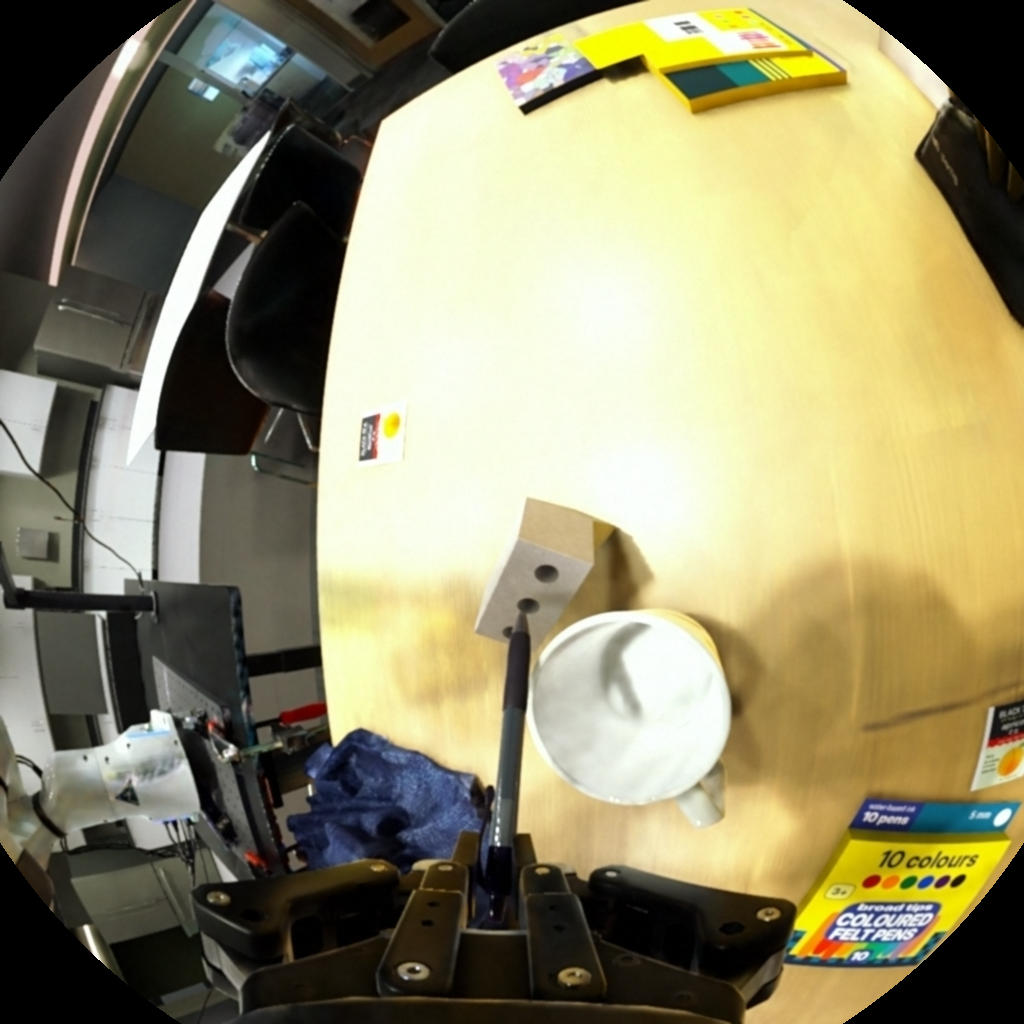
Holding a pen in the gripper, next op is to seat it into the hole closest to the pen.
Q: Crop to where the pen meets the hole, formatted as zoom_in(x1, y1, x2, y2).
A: zoom_in(460, 550, 590, 680)
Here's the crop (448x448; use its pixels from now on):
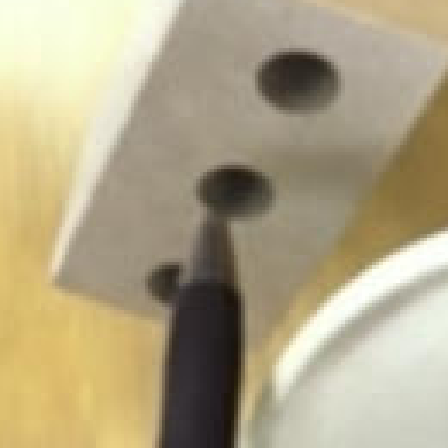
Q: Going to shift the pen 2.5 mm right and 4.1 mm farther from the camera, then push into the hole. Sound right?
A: Not yet. Swing the pen's rear end 4° left and 6° closer to the camera, pivoting on its leading end. Then make that move, and guide it straight in.
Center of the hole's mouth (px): [236, 193]
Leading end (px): [215, 217]
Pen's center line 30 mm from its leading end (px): [200, 399]
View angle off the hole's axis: 47°
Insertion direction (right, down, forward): [0.14, -0.56, 0.82]
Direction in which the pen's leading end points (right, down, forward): [0.08, -0.65, 0.75]
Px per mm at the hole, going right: 6.6
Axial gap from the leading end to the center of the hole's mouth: 9.2 mm
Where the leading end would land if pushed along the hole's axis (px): [222, 172]
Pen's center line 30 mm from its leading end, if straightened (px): [187, 384]
